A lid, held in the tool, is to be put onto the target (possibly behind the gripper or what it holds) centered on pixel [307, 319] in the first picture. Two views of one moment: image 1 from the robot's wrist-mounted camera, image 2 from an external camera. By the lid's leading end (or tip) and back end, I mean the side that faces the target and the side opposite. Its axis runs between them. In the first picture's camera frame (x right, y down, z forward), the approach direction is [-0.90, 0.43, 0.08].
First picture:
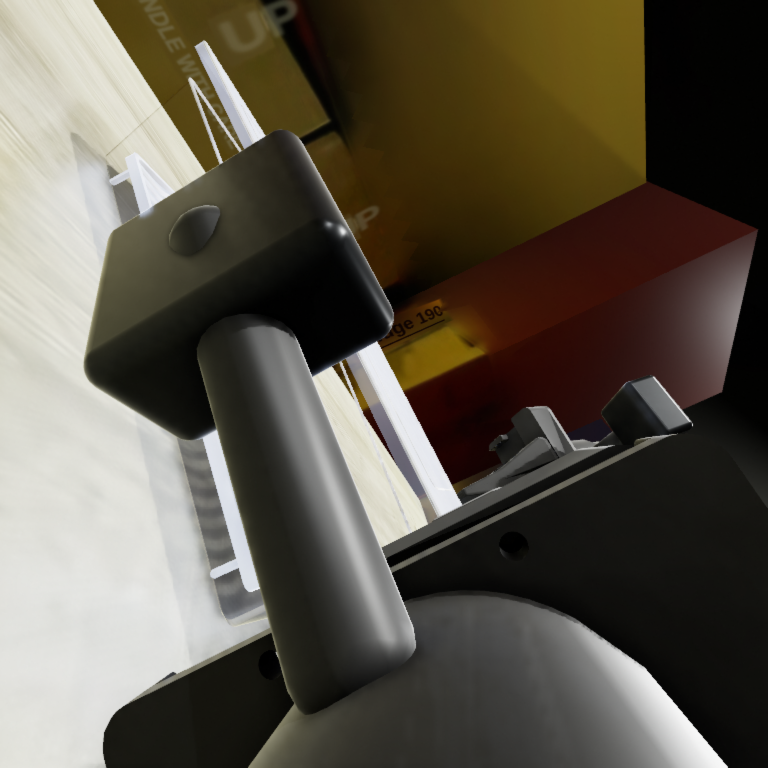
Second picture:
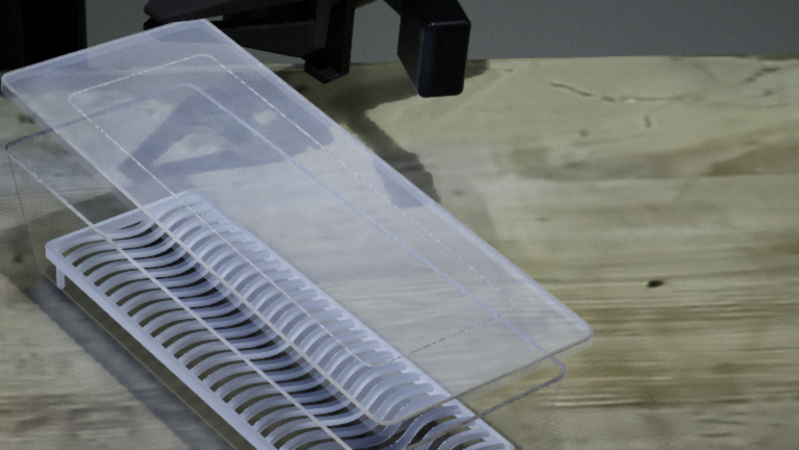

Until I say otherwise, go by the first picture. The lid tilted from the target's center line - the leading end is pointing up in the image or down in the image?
down

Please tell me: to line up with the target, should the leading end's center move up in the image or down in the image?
down

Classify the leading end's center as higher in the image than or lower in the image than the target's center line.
higher

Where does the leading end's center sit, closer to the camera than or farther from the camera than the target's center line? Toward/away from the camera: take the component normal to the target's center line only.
closer

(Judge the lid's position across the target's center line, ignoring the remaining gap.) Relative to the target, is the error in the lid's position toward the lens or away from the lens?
Toward the lens
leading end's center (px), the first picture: (335, 300)
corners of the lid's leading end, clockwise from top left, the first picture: (192, 41), (285, 183), (470, 546), (454, 584)
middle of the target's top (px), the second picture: (269, 251)
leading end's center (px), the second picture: (280, 208)
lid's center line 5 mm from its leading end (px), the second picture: (280, 198)
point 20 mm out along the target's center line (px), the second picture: (269, 213)
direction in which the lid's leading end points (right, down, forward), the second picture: [-0.09, 0.81, 0.58]
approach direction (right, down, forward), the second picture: [-0.04, 0.83, 0.56]
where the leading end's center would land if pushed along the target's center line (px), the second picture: (279, 245)
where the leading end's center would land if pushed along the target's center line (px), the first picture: (303, 316)

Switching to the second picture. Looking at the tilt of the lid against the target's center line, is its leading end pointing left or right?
left

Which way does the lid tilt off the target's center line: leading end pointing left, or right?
left

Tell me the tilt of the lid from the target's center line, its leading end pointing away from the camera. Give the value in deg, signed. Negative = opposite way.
1

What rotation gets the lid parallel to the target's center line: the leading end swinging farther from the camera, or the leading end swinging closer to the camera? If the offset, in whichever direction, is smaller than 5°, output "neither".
neither
